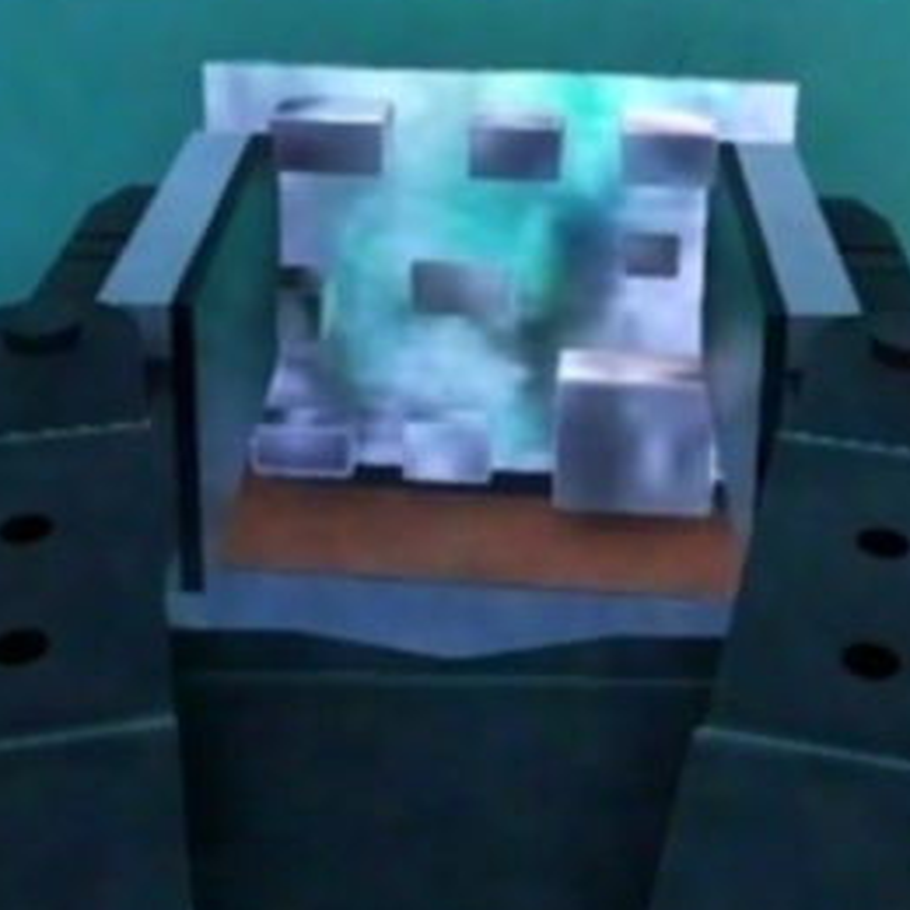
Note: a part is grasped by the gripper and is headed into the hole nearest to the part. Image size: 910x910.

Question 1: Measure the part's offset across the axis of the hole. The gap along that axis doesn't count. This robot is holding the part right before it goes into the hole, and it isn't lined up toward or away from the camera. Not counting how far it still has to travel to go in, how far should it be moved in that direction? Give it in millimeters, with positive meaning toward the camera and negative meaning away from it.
-8 mm
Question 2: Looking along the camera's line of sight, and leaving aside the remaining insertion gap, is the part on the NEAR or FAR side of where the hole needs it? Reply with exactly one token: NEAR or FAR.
NEAR
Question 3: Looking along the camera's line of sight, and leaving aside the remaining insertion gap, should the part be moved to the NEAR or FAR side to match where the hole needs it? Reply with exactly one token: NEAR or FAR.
FAR
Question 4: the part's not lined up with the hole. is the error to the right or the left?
to the left
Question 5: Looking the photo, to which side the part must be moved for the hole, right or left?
Right
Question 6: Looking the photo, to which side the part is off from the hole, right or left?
Left
